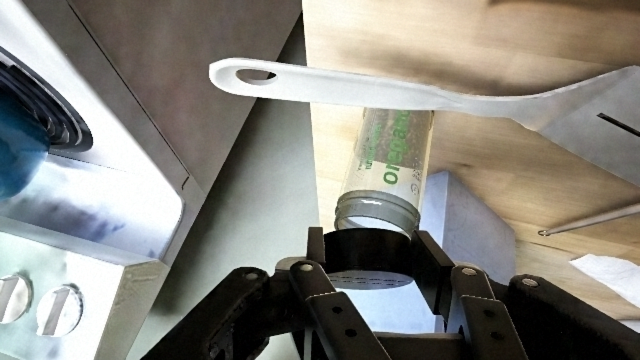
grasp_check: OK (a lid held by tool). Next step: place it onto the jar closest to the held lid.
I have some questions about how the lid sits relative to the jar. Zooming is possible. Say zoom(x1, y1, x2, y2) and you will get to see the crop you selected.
zoom(250, 150, 430, 330)
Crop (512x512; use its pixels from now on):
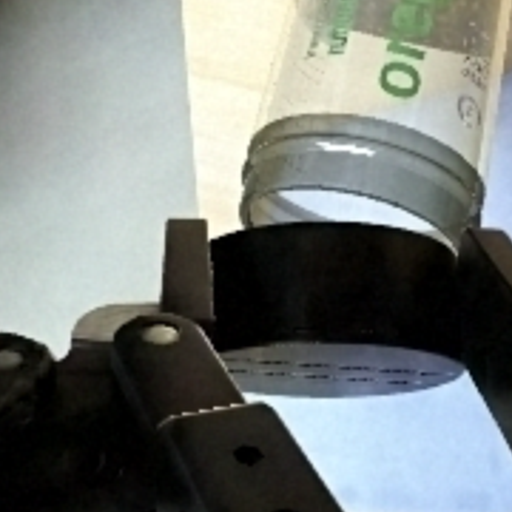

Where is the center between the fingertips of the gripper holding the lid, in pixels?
(327,268)

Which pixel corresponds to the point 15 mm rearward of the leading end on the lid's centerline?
(322,347)

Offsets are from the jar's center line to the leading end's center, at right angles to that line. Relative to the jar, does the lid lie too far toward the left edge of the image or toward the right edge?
It lies too far toward the left edge.

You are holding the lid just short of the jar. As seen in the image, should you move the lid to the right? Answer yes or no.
Yes

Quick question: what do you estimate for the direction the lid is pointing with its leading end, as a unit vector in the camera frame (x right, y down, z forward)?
[0.02, -0.88, 0.47]

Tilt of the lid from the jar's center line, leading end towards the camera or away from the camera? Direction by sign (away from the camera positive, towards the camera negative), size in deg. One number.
-4

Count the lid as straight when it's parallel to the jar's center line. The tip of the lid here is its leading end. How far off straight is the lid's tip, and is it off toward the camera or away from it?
4°, toward the camera

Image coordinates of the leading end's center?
(319,265)

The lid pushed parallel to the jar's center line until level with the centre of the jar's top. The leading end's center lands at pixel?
(327,228)

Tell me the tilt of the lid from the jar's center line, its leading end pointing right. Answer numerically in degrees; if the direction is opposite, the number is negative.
-14

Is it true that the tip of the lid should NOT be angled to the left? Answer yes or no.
yes

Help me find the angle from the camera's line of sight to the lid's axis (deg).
73°

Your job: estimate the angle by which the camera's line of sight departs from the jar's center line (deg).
67°

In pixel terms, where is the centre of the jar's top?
(349,241)

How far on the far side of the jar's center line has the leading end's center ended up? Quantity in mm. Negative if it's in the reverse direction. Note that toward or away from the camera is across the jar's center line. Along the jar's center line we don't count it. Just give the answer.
-3.6

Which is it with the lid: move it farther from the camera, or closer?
Move it farther from the camera, 3.6 mm.

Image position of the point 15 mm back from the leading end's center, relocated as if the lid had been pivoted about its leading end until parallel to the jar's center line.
(302,343)
